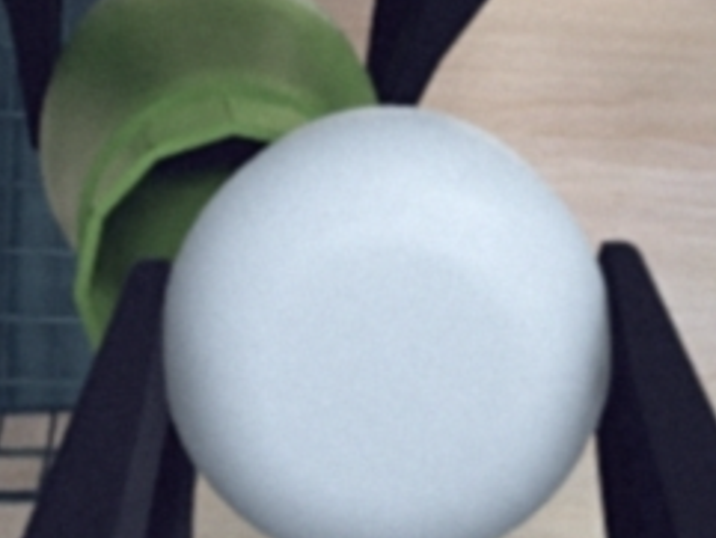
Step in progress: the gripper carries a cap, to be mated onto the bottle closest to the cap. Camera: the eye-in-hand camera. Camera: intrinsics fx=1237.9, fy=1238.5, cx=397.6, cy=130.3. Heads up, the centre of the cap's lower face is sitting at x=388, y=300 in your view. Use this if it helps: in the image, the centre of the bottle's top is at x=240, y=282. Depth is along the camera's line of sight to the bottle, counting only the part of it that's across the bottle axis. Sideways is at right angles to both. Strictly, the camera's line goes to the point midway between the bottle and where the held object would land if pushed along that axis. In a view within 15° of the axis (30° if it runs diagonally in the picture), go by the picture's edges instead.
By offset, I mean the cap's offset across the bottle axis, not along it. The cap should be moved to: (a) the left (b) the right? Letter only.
a
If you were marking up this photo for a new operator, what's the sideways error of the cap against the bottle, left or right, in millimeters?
Right, 14.7 mm
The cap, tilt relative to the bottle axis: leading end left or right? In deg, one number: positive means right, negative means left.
8
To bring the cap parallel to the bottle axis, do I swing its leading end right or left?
left
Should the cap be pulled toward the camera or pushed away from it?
pulled
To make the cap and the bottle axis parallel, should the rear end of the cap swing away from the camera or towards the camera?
away
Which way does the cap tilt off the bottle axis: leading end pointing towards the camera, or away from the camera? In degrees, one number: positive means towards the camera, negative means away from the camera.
-8
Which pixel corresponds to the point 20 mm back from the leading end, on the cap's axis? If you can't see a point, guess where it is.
x=388, y=345
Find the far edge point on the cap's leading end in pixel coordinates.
x=455, y=477
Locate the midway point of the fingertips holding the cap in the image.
x=386, y=267
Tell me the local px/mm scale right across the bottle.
8.7
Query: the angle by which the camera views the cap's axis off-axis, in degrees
12
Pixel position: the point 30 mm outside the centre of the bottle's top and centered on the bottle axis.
x=260, y=373
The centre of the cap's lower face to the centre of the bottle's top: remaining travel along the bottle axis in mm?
8.9 mm
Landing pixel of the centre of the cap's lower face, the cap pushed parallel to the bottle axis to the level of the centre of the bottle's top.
x=375, y=277
